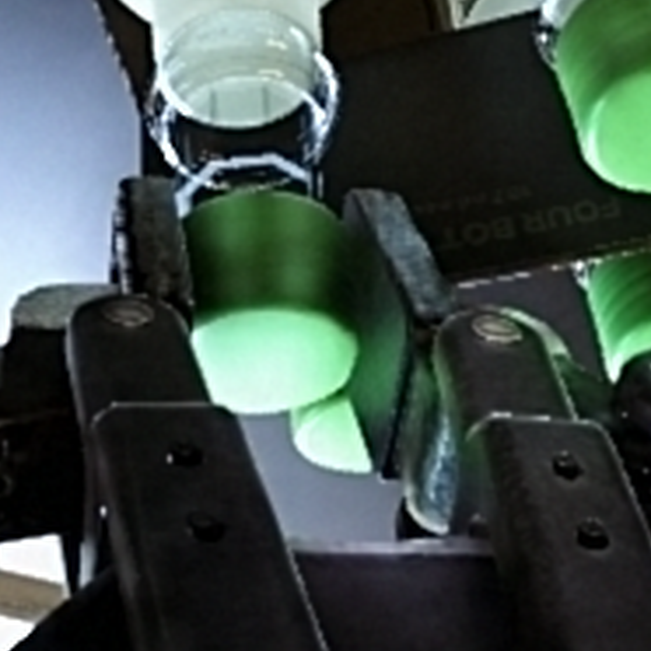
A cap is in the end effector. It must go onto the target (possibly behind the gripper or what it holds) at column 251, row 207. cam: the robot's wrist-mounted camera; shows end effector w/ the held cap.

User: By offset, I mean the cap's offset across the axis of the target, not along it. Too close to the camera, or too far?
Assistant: Too far.
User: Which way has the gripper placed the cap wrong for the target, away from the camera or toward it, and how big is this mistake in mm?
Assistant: Away from the camera, 2.5 mm.
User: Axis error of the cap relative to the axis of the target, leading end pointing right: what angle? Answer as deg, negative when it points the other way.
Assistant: 0.4
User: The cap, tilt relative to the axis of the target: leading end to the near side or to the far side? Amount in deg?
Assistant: 1.5° to the near side
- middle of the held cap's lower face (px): (255, 250)
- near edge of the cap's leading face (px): (250, 186)
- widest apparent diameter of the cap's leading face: 194 px
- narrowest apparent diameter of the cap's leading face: 121 px
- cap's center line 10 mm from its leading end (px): (259, 312)
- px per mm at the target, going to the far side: 5.1
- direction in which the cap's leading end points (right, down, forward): [0.01, -0.79, 0.62]
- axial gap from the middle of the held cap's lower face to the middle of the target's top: 5.4 mm
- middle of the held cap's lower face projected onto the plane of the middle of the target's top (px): (253, 220)
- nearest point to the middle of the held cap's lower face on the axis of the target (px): (253, 238)
